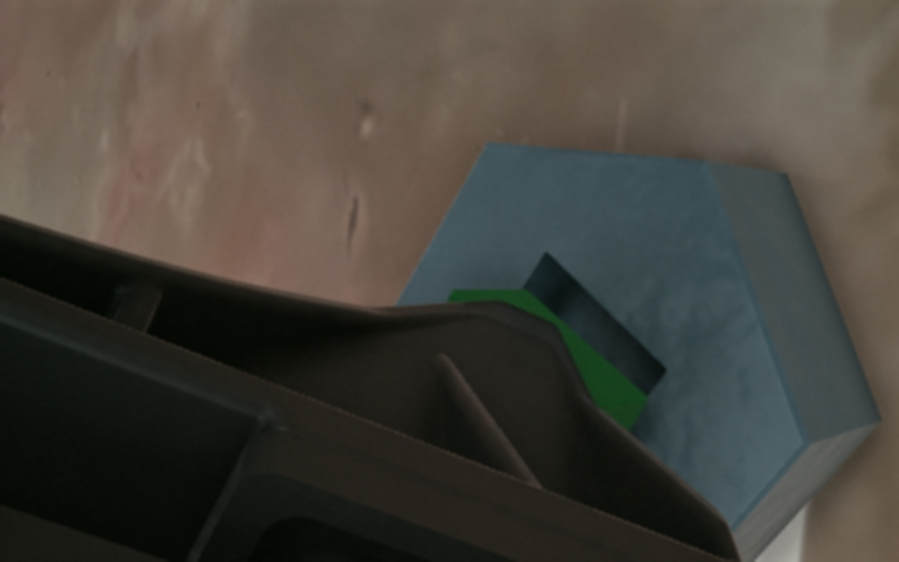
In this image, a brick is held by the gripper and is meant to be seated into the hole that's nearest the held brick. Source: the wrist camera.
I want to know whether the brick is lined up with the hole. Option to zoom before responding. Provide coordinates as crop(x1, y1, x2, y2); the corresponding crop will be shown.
crop(370, 102, 830, 562)
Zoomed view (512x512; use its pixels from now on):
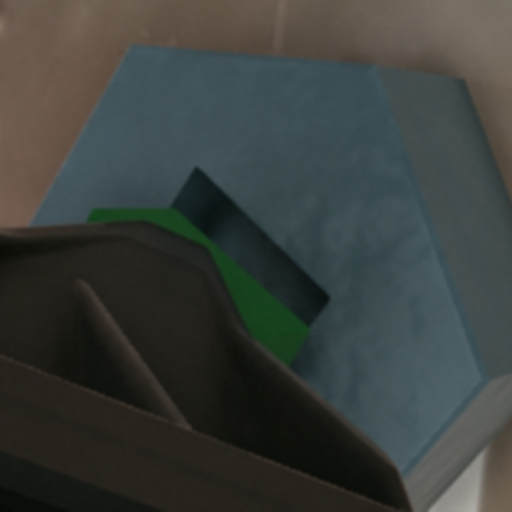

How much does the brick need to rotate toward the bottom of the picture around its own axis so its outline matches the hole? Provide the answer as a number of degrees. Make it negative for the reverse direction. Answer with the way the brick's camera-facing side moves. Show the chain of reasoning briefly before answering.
Across its leading end, its midline runs from x=132, y=284 to x=261, y=411
Matched to the hole, that would run from x=136, y=278 to x=256, y=418
So it's rolled about 5° toward the top of the picture
Final answer: +5

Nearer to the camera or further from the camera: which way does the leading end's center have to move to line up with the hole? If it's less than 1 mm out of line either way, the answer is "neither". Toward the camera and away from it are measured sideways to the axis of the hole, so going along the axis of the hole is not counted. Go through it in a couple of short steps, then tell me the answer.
Leading end at x=193, y=344, hole at x=208, y=303
Gap along the axis ≈ 6.9 mm
Pushed straight in, it lands at x=219, y=340
Its miss has a component of 3.6 px nearer to the camera
Scale that way ≈ 4.85 px/mm
Offset = 3.6 / 4.85 = 0.7 mm
Final answer: neither

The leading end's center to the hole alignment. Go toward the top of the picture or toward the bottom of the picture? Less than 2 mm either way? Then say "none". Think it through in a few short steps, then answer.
Leading end at x=193, y=344, hole at x=208, y=303
Gap along the axis ≈ 6.9 mm
Pushed straight in, it lands at x=219, y=340
Its miss has a component of 37.6 px toward the bottom of the picture
Scale that way ≈ 6.1 px/mm
Offset = 37.6 / 6.1 = 6.2 mm
Final answer: Up

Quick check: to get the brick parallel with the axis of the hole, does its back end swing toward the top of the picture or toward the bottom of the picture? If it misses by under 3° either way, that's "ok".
ok

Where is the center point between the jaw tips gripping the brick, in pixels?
x=115, y=323

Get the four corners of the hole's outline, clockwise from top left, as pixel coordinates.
x=196, y=165, x=331, y=297, x=221, y=444, x=105, y=308

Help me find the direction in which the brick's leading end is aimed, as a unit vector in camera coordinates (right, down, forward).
[0.70, 0.00, 0.72]

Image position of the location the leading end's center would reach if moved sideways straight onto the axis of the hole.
x=183, y=307
